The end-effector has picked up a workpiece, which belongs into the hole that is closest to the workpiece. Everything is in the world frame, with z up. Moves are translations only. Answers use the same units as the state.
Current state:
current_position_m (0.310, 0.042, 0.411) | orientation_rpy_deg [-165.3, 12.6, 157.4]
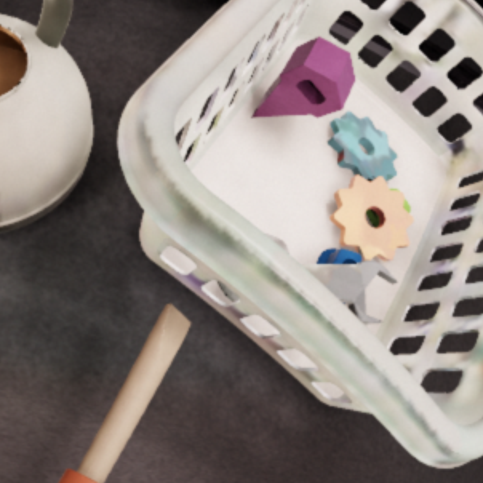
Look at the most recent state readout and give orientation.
[-165.3, 12.6, 157.4]
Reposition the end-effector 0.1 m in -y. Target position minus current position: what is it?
(0.000, -0.100, 0.000)
